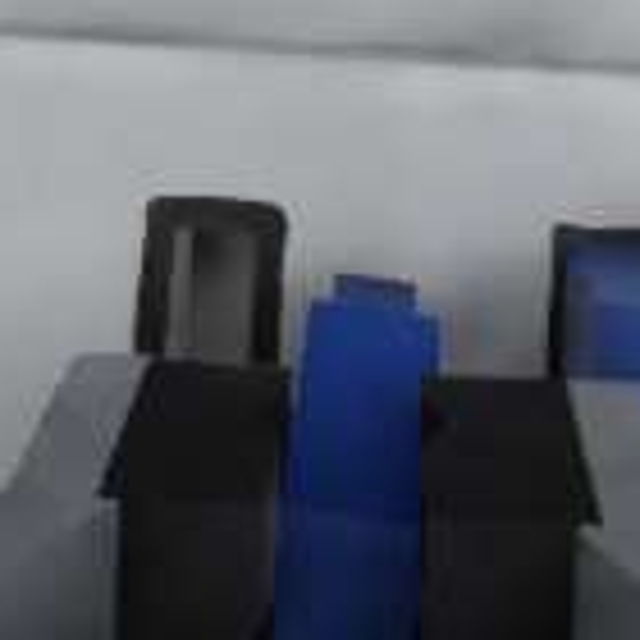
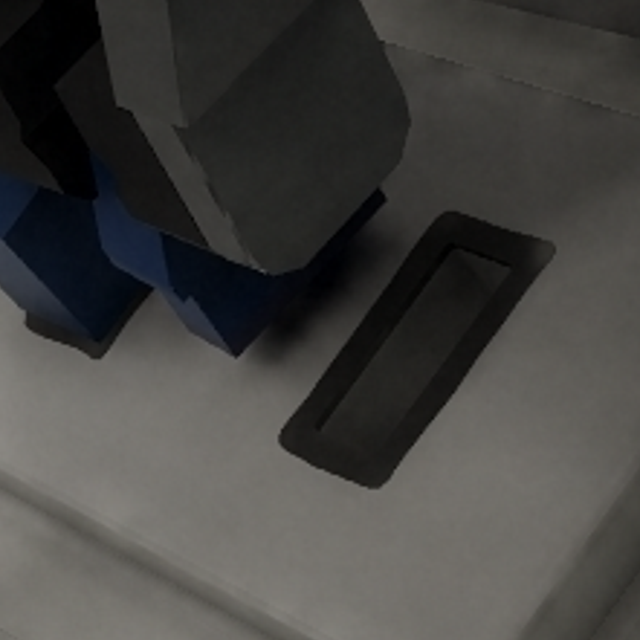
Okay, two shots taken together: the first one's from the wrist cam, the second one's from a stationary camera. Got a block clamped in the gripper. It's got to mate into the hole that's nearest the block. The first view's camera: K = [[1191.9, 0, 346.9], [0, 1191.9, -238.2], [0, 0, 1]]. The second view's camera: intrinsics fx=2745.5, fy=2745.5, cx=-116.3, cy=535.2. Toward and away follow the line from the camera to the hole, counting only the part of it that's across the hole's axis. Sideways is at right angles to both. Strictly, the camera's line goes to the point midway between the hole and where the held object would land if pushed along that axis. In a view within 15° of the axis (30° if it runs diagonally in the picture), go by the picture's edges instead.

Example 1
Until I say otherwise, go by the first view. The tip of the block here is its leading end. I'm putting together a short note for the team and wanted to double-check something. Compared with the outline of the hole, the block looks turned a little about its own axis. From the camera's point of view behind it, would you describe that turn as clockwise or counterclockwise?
Clockwise
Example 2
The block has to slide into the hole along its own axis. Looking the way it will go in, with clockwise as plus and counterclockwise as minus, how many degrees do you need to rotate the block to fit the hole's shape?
-5°
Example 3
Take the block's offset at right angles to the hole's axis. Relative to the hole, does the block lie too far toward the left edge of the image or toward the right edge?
It lies too far toward the right edge.
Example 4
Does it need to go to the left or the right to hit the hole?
left
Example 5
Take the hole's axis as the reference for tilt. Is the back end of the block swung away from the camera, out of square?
Yes
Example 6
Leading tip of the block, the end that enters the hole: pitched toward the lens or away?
Toward the lens
